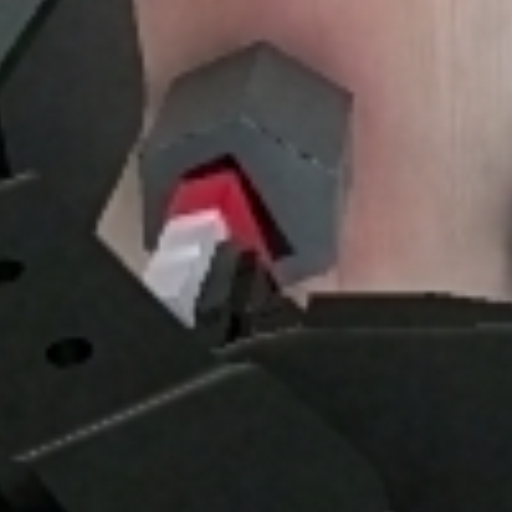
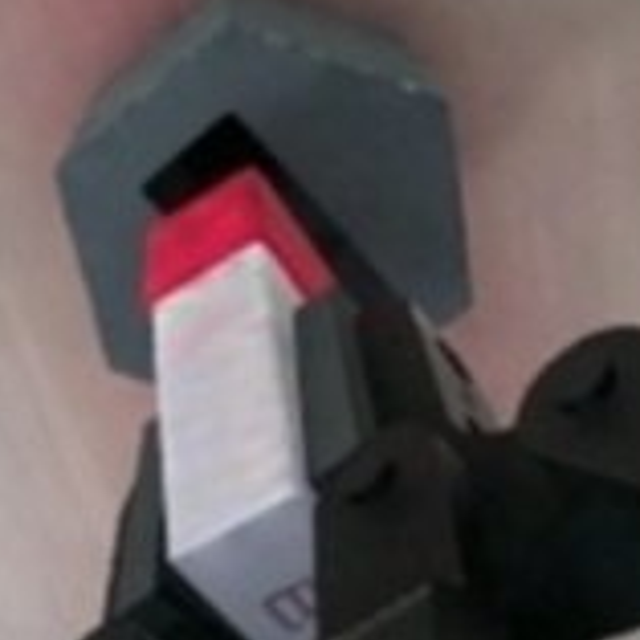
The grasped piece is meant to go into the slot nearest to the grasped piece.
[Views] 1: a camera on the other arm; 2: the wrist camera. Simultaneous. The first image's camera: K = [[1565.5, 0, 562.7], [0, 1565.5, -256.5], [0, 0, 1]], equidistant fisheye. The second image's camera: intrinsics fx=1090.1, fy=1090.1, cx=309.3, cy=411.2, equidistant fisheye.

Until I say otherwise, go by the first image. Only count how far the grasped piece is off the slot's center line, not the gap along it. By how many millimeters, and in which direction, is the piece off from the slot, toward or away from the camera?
3 mm toward the camera
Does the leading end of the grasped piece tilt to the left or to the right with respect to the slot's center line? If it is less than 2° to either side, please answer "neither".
Right
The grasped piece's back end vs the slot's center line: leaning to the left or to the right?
Left
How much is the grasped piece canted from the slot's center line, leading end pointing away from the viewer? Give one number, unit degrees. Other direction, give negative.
3
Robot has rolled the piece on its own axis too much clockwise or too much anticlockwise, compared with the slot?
clockwise
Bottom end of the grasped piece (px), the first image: [230, 232]
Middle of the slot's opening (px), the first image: [238, 214]
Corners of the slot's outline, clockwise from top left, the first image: [178, 173], [231, 151], [296, 253], [244, 273]
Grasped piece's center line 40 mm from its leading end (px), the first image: [201, 303]
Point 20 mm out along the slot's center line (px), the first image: [227, 250]
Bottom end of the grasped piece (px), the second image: [274, 299]
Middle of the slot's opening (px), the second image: [270, 241]
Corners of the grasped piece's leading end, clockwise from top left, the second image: [145, 230], [254, 162], [393, 364], [293, 420]
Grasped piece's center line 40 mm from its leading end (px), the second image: [302, 472]
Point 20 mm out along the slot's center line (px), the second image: [274, 296]
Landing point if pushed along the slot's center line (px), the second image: [272, 259]
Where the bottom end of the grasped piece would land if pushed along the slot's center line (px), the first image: [238, 205]
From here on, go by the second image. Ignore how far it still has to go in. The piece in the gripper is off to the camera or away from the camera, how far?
Away from the camera, 3 mm.
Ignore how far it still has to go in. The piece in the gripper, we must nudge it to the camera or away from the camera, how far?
To the camera, 3 mm.
